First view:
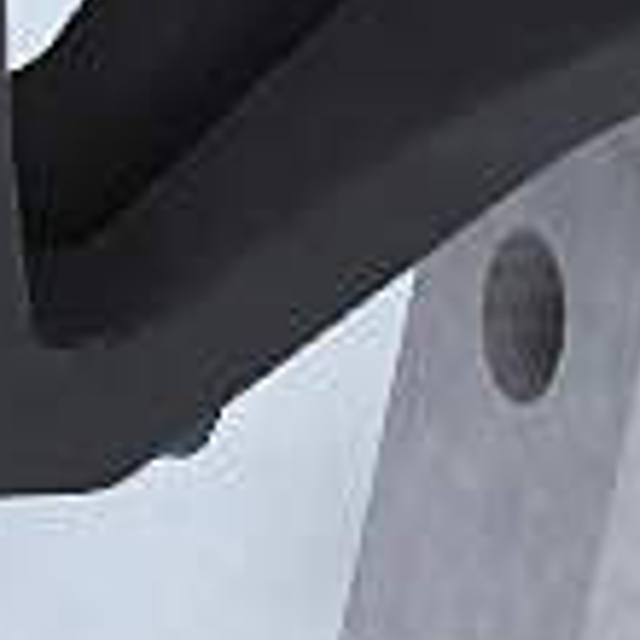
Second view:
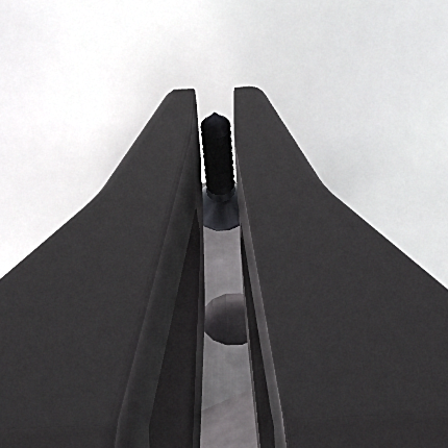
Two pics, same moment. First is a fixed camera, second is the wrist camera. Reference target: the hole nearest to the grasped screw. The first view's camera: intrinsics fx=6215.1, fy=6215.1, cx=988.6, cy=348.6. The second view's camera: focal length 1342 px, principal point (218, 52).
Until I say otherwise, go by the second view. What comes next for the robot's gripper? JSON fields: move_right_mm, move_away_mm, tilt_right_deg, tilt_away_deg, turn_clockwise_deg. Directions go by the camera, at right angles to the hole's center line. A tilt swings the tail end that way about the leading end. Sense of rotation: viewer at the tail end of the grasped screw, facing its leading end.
{"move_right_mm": 0.8, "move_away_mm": -4.2, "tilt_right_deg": 1, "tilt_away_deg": 9, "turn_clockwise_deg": 0}
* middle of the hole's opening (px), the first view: (523, 316)
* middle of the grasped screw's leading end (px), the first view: (185, 384)
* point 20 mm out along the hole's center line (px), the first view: (143, 313)
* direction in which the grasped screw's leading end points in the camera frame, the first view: [0.77, 0.09, 0.63]
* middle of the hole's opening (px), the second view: (233, 318)
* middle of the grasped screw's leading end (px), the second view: (222, 207)
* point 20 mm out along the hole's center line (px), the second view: (229, 212)
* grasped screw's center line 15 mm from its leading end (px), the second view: (216, 133)
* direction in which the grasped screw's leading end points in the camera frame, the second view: [0.05, 0.66, 0.75]
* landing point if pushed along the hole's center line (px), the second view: (226, 294)
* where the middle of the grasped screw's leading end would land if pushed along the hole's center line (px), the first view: (498, 385)
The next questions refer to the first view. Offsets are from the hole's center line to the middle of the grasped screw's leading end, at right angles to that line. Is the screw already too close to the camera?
No
